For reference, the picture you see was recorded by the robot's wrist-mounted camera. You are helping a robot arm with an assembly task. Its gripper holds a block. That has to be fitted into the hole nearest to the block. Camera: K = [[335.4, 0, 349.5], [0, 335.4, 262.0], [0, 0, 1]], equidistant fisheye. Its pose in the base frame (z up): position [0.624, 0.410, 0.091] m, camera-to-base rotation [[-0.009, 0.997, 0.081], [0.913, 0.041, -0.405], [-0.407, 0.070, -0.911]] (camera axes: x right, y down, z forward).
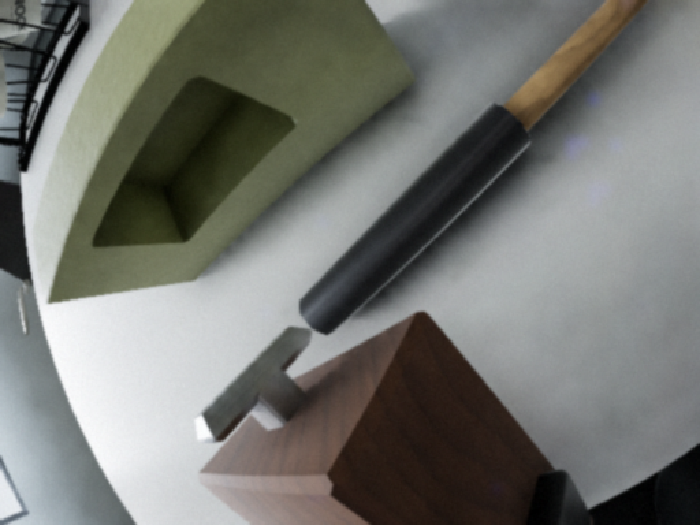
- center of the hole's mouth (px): (186, 182)
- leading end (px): (245, 369)
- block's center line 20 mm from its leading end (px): (323, 446)
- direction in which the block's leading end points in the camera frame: [-0.66, -0.75, -0.05]
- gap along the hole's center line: 45.2 mm
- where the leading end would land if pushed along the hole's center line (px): (154, 168)
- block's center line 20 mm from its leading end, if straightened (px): (306, 466)
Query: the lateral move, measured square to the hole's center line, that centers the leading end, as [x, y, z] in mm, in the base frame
[1.6, -2.2, -10.9]
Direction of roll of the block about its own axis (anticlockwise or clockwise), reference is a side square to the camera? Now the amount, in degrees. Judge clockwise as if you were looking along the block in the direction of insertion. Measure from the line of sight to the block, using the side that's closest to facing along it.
clockwise, 28 degrees
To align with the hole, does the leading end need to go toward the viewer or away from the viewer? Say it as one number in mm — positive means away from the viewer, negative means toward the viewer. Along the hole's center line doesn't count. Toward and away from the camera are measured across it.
9.7
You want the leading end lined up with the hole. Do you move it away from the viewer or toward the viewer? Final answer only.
away
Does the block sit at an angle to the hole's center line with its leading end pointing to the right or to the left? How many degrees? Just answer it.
left, 13 degrees
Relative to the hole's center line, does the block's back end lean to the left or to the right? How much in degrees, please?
right, 13 degrees
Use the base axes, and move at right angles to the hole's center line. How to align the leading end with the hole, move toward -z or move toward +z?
-z
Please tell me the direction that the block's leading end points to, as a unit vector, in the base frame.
[-0.75, -0.61, 0.26]
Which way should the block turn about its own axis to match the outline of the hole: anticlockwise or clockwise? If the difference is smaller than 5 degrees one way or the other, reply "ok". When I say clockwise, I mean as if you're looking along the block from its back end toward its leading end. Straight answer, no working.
clockwise
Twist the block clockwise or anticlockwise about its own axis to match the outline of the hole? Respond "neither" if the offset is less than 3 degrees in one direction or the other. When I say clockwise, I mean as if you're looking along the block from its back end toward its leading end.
clockwise
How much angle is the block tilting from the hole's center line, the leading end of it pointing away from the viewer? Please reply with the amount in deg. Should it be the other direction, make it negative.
-8
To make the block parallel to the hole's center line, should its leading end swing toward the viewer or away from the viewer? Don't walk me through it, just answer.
away
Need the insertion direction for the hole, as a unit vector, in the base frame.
[-0.82, -0.57, 0.00]
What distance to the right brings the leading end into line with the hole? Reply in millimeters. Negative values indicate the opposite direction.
5.7
